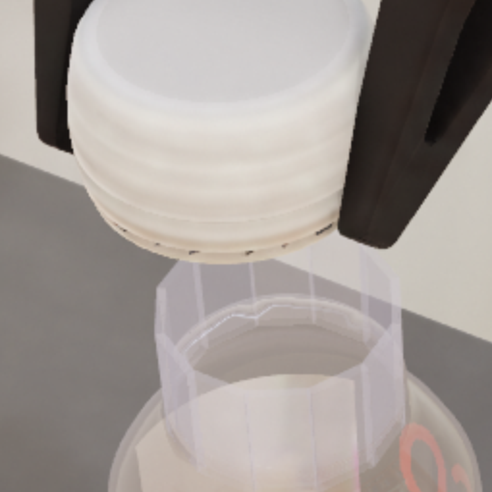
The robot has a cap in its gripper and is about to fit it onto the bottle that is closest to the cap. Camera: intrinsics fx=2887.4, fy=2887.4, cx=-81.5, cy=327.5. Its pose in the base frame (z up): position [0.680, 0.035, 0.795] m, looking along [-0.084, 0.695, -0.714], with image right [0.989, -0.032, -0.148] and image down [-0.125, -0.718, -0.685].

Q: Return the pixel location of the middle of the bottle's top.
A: (277, 305)
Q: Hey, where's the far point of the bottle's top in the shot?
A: (268, 218)
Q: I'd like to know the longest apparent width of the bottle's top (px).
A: 248 px
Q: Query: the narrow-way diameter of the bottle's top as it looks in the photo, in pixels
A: 177 px
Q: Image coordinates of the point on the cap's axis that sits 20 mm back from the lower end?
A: (223, 54)
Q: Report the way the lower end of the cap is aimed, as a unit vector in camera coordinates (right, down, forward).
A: [0.11, 0.74, 0.66]
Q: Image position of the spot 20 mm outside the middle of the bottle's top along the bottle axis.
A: (268, 206)
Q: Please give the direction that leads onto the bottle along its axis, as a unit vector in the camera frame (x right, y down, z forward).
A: [0.15, 0.68, 0.71]
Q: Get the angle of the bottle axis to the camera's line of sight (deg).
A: 44 degrees
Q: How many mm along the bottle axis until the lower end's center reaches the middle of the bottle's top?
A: 31.1 mm
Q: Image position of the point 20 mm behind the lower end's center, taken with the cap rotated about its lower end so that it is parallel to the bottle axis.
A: (218, 62)
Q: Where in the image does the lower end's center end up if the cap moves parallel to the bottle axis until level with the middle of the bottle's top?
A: (245, 330)
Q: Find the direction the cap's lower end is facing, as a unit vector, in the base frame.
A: [-0.04, -0.08, -1.00]
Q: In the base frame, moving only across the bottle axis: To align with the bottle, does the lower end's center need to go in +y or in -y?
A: +y
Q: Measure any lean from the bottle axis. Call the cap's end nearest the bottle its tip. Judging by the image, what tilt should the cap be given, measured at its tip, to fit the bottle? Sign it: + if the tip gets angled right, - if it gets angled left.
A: 2°
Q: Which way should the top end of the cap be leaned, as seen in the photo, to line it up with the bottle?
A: Left
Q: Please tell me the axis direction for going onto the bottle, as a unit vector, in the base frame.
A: [0.00, 0.00, -1.00]
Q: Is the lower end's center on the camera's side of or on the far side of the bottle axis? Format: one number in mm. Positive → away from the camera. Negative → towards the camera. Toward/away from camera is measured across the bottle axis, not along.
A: -4.3
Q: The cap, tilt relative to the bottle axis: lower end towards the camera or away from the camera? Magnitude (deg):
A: towards, 4 degrees
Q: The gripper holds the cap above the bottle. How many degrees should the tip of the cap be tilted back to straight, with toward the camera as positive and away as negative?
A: -4°
